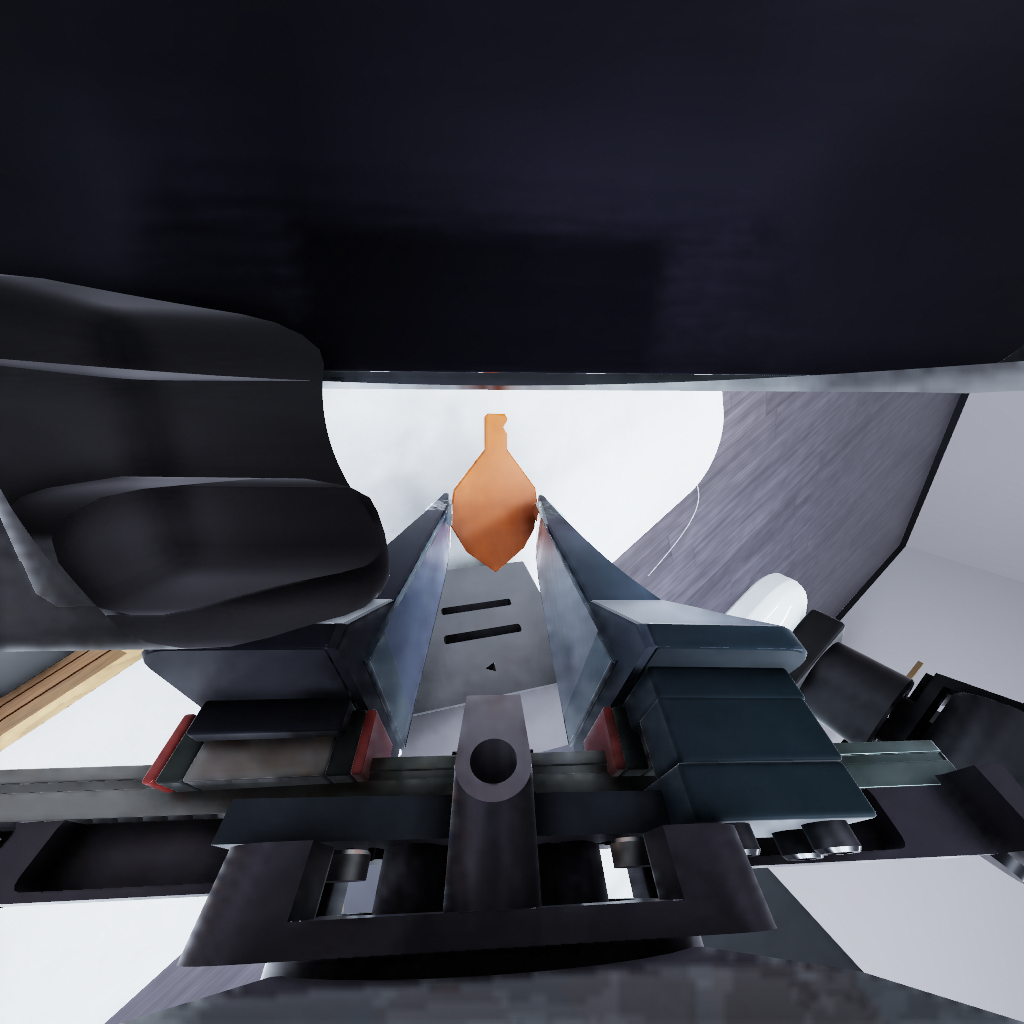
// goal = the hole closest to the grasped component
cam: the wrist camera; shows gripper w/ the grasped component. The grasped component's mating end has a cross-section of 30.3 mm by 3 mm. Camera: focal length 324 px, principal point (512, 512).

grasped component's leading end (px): (495, 570)
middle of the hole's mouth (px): (483, 633)
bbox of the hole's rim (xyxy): [443, 623, 522, 644]
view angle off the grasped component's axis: 69 degrees
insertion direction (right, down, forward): [-0.03, 0.92, 0.40]
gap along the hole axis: 29.6 mm
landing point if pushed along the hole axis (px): (494, 630)
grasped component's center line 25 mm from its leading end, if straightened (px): (495, 510)
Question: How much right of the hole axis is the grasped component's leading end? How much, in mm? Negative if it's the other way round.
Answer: 4.6
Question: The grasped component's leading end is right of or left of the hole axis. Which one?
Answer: right
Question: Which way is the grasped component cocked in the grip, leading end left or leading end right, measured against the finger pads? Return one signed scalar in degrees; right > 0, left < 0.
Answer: 1
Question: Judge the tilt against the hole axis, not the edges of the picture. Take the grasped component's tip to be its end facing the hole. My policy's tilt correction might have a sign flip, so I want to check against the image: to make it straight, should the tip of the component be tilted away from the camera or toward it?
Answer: The tip should be tilted away from the camera.
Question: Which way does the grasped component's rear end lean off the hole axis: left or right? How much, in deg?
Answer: 0 degrees
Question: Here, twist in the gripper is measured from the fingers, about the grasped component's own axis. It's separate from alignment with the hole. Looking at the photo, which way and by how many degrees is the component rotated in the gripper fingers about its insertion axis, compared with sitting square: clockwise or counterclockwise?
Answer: counterclockwise, 12°
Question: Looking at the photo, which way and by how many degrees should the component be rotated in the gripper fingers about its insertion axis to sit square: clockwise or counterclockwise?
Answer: clockwise, 12°
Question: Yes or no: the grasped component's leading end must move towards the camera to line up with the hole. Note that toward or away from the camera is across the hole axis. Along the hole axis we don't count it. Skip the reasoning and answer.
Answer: yes
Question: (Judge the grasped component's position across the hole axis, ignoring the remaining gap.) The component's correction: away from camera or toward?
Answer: Toward the camera.
